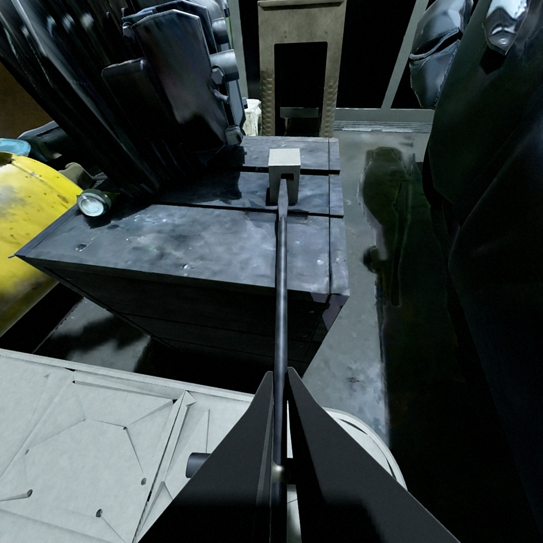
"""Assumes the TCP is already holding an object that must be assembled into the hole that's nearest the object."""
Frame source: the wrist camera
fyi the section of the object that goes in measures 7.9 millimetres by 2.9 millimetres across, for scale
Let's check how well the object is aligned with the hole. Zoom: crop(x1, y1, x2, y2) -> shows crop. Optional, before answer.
crop(240, 150, 340, 250)
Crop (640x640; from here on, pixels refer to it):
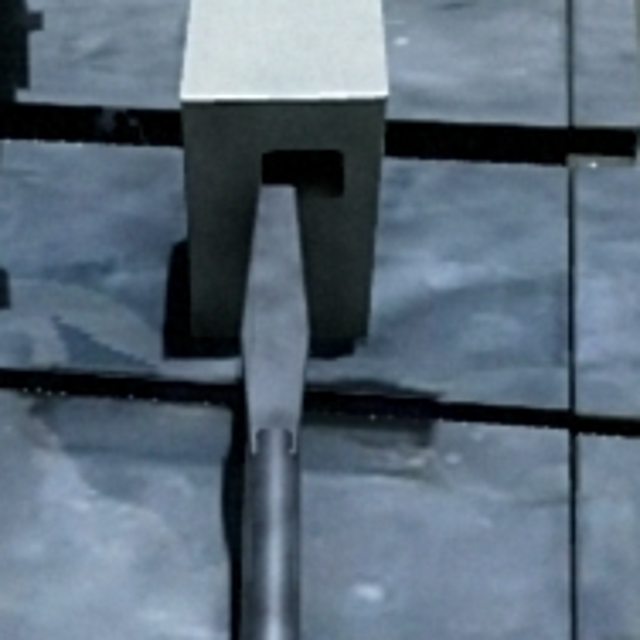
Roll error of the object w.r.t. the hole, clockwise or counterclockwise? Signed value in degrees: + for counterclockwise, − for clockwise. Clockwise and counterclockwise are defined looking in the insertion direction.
-1
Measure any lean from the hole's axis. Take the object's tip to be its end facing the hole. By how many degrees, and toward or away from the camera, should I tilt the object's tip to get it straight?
8 degrees, away from the camera.
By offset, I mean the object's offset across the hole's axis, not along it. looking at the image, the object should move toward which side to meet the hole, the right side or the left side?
the right side
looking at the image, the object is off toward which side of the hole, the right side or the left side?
the left side
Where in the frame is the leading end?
[276, 187]
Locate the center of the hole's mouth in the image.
[302, 175]
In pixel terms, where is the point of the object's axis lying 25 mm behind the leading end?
[275, 313]
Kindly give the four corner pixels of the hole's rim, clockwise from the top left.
[260, 151], [346, 149], [343, 199], [260, 200]
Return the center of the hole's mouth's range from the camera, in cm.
20.1 cm
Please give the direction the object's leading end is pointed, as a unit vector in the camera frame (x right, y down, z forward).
[0.04, -0.88, 0.46]
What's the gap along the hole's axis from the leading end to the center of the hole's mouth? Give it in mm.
3 mm
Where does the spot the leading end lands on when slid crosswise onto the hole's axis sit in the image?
[302, 187]
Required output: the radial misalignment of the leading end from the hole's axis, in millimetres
4
